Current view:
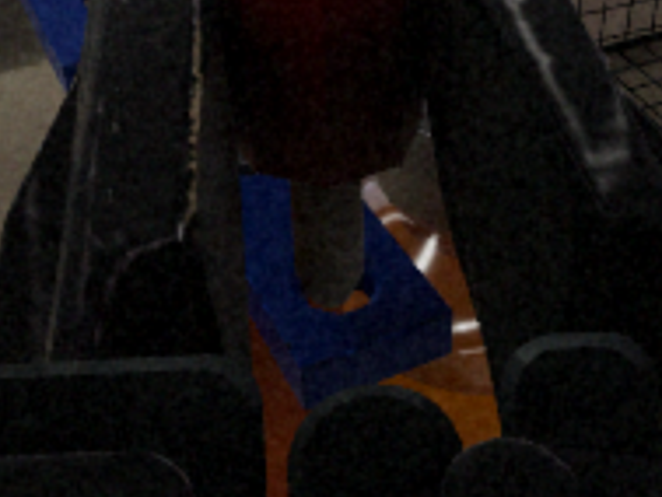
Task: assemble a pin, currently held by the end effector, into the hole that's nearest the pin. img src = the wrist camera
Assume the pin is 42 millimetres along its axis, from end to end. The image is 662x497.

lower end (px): [330, 294]
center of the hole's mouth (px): [337, 278]
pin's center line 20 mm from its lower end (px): [324, 140]
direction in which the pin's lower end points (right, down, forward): [0.06, 0.86, 0.50]
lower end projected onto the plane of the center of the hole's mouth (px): [331, 330]
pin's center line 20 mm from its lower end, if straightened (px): [323, 139]

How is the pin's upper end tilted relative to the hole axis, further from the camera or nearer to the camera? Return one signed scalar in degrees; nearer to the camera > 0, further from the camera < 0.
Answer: 1

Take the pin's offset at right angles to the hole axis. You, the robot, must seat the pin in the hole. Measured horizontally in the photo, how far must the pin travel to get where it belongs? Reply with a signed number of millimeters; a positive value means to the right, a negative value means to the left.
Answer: +0.8 mm

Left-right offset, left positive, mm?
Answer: 0.8 mm

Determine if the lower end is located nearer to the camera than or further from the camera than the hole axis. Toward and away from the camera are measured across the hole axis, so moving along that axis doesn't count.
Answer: nearer
